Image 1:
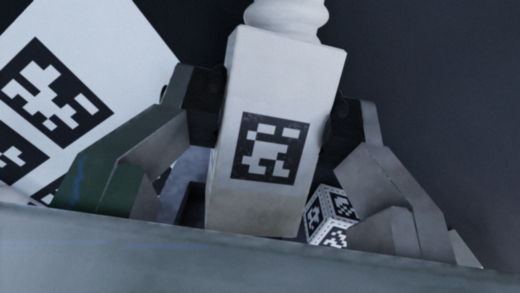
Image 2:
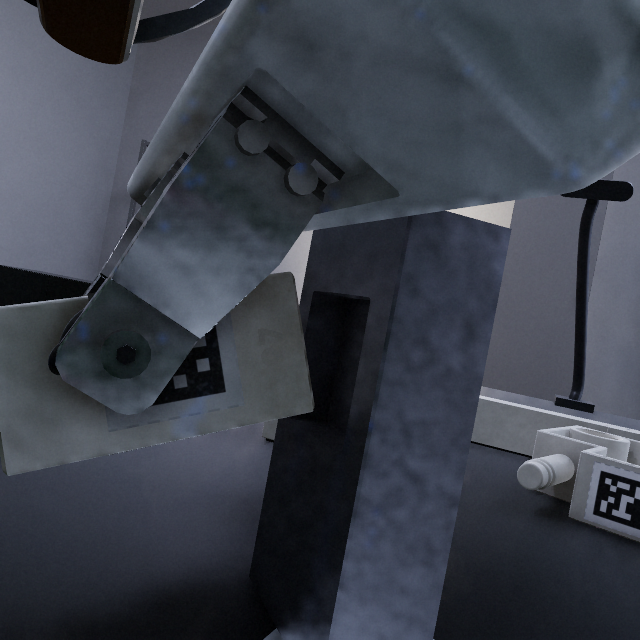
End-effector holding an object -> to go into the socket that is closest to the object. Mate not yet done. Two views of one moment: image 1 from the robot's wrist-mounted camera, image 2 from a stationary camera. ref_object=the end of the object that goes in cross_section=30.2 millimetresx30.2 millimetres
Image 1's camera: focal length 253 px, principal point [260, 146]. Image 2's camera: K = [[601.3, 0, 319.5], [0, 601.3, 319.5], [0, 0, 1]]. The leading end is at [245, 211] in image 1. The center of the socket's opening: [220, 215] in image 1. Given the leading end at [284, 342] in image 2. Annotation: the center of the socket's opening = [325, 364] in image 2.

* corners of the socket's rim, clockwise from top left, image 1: [189, 180], [261, 192], [261, 259], [164, 246]
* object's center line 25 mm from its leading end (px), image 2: [176, 360]
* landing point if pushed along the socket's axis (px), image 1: [242, 224]
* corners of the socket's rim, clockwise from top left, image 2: [313, 290], [371, 296], [341, 457], [289, 418]

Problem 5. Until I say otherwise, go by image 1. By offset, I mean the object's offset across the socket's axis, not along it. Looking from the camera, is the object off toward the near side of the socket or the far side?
Near side

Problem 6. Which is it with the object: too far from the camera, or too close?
Too close to the camera, 2.2 mm.
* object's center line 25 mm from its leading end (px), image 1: [259, 147]

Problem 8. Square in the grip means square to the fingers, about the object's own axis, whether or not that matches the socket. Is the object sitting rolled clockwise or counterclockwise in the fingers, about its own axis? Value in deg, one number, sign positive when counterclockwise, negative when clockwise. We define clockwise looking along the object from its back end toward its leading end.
+8.6
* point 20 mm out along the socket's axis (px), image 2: [240, 351]

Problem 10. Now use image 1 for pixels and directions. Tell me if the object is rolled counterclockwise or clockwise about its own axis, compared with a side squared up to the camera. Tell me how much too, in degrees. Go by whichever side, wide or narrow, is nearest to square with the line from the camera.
14.3 deg counterclockwise

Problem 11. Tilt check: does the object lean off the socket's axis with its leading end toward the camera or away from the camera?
toward

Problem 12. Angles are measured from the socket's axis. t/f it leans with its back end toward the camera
false

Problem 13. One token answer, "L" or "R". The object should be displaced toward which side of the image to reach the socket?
L

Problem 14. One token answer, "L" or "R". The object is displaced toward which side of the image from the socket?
R
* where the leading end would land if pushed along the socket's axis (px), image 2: [314, 347]

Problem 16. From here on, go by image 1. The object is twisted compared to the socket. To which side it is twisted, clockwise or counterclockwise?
Counterclockwise

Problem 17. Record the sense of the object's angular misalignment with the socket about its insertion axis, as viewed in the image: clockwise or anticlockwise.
anticlockwise
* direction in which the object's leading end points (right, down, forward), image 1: [-0.19, 0.94, 0.27]

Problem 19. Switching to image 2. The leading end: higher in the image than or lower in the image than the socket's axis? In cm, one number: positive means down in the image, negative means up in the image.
-0.35

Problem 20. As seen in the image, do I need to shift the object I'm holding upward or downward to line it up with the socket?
downward
